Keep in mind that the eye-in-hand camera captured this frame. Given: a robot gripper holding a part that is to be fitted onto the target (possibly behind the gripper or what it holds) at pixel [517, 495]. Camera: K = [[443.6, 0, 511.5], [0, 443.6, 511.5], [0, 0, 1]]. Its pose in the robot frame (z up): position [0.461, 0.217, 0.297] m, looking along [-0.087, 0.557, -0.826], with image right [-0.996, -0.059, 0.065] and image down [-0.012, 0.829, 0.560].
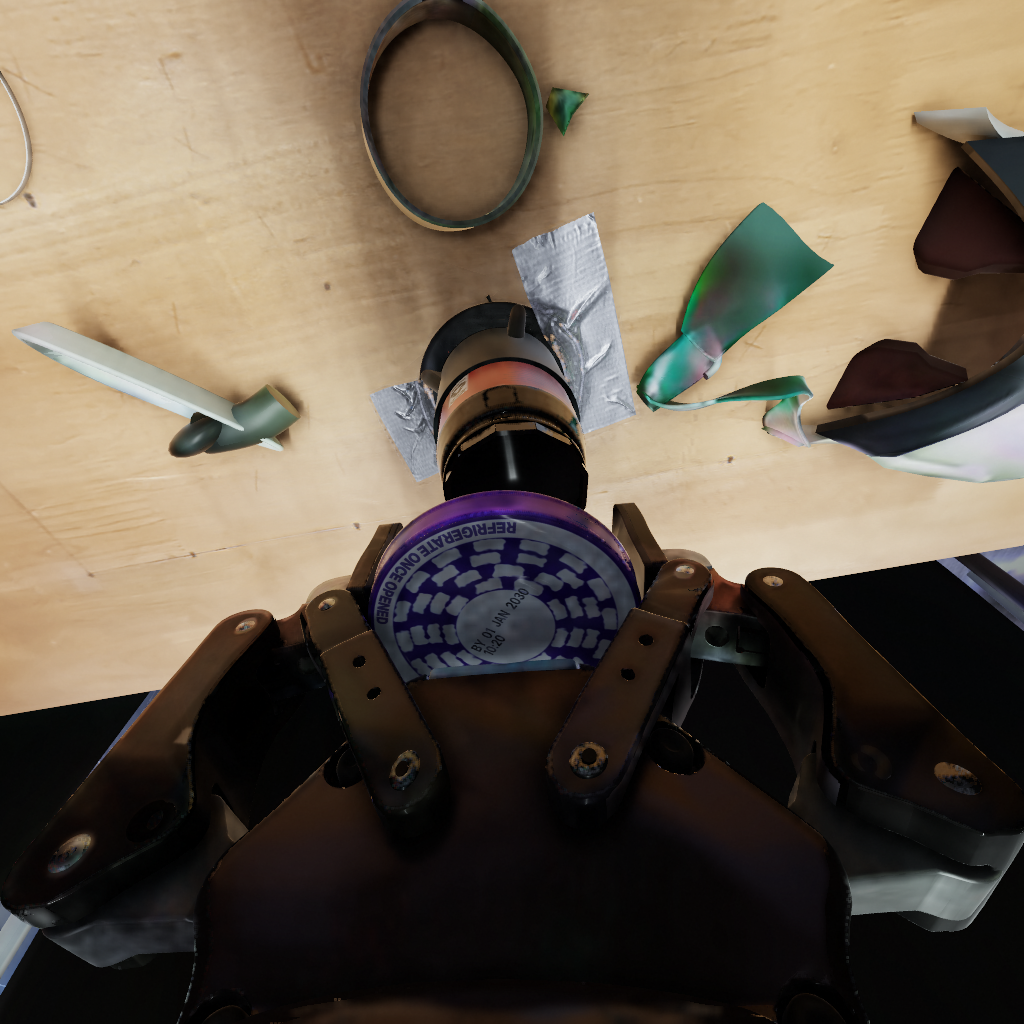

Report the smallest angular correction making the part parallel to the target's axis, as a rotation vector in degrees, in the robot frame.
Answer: [-5, -3, 0]
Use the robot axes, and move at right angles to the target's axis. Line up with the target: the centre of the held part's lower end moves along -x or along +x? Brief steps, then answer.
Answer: Move right ≈ 7.7 mm, along [-0.99, -0.15, 0.00]
Move farther from the camera ≈ 13.9 mm, along [-0.15, 0.99, 0.00]
x: 7.7 × -0.99 + 13.9 × -0.15 = -9.7 mm
Final answer: -x
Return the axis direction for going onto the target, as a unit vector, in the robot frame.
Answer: [0.00, 0.00, -1.00]
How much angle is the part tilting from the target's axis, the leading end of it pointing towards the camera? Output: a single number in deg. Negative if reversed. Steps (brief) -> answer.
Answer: If it were straight, the part would be seen about 46° from end-on
It's seen about 41° from end-on
Its back end leans 46 - 41 = 5° closer to the camera, so its leading end points farther from the camera
Final answer: -5
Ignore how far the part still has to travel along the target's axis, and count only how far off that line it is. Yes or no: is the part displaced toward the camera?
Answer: Yes
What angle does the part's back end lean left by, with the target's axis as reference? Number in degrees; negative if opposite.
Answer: 3
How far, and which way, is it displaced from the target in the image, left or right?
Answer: 7.7 mm left
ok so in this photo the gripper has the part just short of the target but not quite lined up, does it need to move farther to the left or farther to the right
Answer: farther to the right
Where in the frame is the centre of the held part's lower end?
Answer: x=505, y=606
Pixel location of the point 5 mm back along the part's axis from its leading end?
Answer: x=505, y=619
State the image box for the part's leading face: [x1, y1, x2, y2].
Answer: [374, 488, 636, 694]
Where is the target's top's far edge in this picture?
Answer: x=523, y=551
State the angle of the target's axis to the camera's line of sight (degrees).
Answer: 32
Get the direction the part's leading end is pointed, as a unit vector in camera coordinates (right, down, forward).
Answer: [-0.01, -0.48, 0.88]
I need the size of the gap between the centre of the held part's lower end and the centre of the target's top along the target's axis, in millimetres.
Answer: 74.3
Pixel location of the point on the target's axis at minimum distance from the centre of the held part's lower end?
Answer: x=538, y=638
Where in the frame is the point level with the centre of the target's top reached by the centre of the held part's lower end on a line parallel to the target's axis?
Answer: x=495, y=468
